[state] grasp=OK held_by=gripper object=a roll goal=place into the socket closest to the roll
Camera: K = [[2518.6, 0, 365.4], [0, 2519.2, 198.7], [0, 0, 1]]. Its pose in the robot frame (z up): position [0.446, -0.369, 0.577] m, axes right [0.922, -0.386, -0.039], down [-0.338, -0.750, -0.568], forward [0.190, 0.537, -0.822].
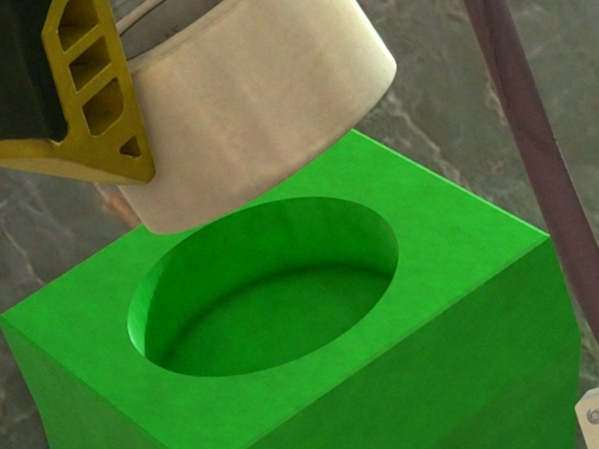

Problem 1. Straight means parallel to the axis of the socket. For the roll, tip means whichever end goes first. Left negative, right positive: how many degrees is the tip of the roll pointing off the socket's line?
13°
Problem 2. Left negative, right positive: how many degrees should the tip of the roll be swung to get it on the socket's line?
-13°
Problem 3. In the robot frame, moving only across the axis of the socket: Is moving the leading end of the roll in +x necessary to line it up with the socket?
No
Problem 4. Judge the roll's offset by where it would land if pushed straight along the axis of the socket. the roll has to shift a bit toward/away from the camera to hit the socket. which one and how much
away, 16.5 mm
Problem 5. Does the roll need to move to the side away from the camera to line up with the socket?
Yes
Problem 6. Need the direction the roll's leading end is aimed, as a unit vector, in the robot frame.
[0.28, -0.65, -0.70]
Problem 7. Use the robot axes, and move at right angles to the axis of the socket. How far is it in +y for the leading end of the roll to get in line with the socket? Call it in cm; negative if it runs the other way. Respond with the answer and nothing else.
1.60
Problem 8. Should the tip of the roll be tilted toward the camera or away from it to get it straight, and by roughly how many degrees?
Away from the camera, 17°
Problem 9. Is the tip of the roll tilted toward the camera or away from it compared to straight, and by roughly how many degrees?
Toward the camera, 17°
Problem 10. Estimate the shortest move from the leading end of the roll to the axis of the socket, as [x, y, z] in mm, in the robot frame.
[-10.9, 16.0, -8.2]
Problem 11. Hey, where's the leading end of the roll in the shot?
(270, 144)
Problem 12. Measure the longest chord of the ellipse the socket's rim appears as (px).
283 px
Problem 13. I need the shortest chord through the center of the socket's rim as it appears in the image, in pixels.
159 px
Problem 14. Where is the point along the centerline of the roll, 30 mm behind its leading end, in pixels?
(196, 34)
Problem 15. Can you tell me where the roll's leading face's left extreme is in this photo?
(146, 226)
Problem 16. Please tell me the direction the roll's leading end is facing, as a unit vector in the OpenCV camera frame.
[0.53, 0.80, 0.28]
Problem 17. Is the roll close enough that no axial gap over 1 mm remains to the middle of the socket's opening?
No
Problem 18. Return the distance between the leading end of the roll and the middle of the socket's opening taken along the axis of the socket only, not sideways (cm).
4.51 cm
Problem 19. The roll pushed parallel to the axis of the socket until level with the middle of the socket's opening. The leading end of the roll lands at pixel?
(328, 300)
